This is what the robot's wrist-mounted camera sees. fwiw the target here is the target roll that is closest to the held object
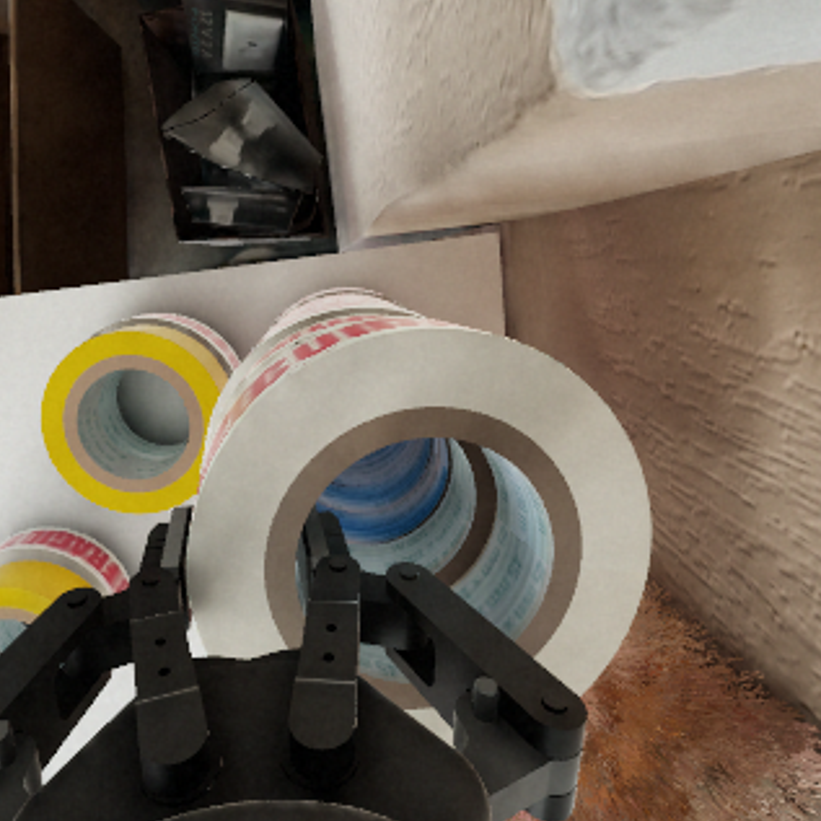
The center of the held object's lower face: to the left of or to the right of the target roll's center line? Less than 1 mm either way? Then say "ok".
Right

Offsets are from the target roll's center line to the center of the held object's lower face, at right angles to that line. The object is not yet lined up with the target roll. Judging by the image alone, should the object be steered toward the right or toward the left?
Toward the left

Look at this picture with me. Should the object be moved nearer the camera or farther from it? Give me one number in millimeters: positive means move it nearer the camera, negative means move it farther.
-3 mm

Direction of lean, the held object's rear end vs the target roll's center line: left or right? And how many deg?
7 deg right

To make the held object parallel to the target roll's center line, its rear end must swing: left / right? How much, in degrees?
7 deg left
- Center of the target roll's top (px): [374, 500]
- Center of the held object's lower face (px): [392, 512]
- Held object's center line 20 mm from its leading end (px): [407, 535]
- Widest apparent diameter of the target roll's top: 356 px
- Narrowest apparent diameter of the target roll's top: 335 px
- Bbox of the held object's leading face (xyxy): [196, 316, 579, 686]
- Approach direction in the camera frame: [0.05, -0.18, 0.98]
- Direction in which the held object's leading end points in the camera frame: [-0.08, -0.18, 0.98]
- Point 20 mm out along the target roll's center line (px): [379, 521]

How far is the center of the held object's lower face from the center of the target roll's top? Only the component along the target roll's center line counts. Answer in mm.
Unclear from this far: about 6 to 31 mm. A closer look would help.
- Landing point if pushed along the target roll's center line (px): [386, 491]
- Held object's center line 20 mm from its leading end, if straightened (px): [399, 536]
